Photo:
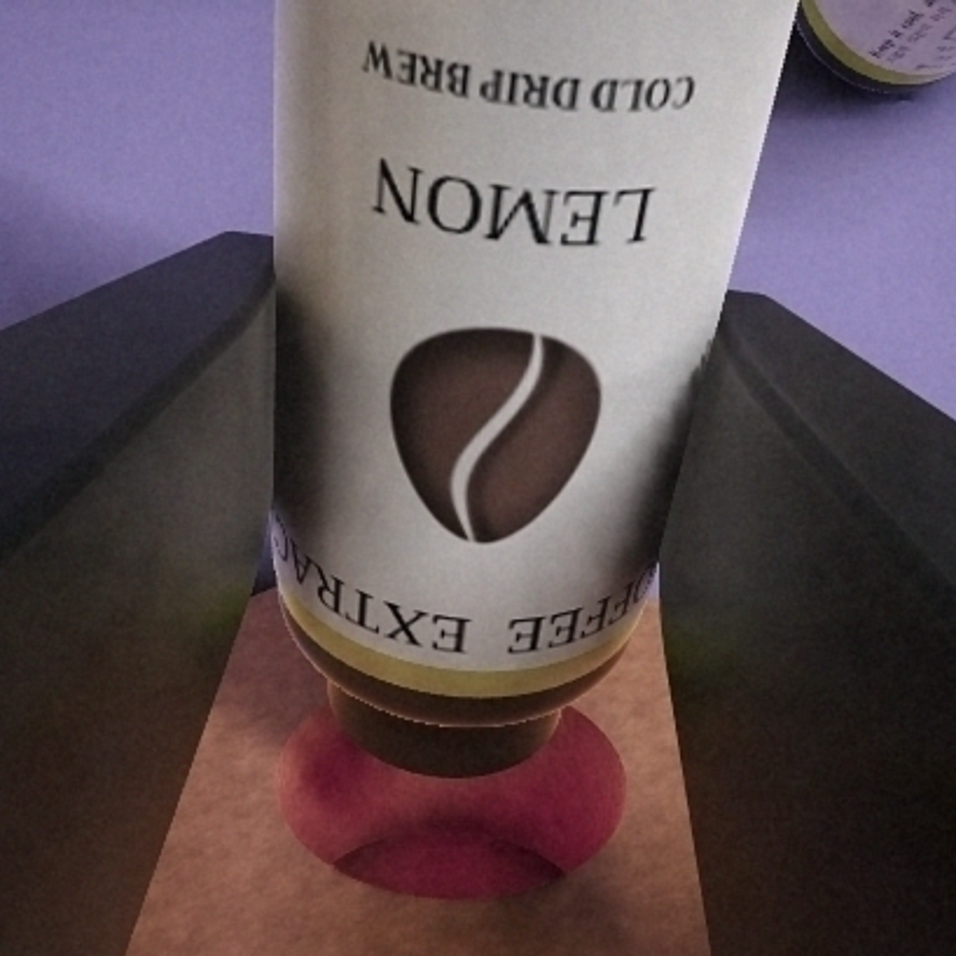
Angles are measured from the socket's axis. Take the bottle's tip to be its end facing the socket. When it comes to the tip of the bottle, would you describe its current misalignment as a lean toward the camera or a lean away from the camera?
Away
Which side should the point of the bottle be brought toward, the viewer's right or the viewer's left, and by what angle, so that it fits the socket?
The viewer's right, 4°
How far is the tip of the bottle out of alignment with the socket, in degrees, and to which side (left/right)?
4 degrees, left
